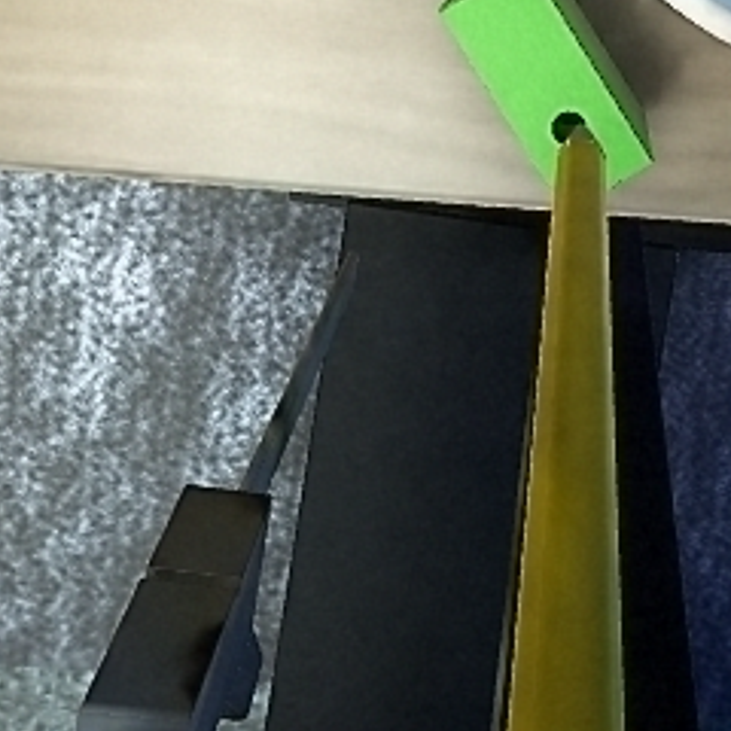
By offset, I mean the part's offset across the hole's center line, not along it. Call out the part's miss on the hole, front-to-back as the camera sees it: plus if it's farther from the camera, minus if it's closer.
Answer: -6 mm
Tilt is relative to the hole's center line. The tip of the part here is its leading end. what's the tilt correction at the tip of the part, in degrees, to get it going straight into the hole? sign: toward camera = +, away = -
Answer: -4°
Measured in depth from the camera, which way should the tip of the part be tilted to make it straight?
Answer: Away from the camera
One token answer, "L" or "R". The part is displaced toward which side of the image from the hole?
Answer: R
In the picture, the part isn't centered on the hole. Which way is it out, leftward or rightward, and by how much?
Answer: Rightward, 2 mm
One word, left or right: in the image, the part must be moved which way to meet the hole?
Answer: left
